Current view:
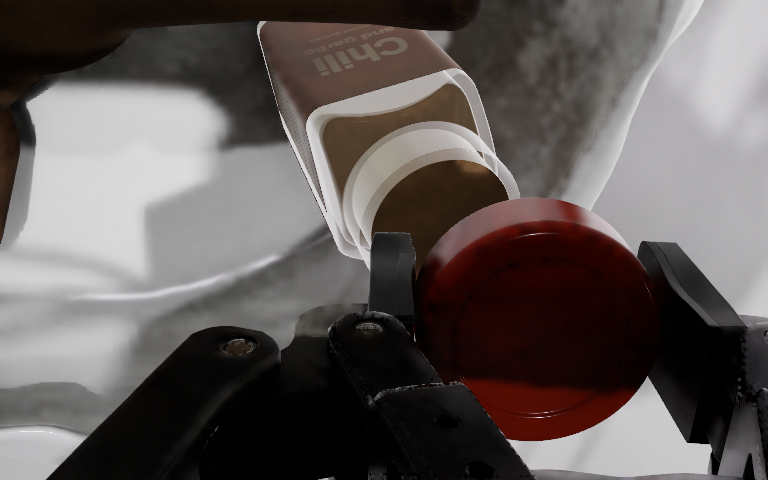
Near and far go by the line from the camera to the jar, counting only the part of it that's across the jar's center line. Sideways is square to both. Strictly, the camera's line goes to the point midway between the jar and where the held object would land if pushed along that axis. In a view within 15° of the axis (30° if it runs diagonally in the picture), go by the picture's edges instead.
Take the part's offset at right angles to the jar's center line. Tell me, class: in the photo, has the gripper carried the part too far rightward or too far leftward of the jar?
It has carried it too far rightward.
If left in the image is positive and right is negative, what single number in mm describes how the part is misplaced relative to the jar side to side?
-4.8 mm
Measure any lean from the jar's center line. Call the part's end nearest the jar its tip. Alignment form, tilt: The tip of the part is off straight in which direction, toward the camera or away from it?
The tip is off straight by 19° away from the camera.
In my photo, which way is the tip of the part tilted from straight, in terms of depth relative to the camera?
Away from the camera
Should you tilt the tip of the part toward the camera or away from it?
toward
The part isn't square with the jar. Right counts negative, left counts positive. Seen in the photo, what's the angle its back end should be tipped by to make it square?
-6°
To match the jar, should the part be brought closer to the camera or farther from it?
Closer
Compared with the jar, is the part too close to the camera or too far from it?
Too far
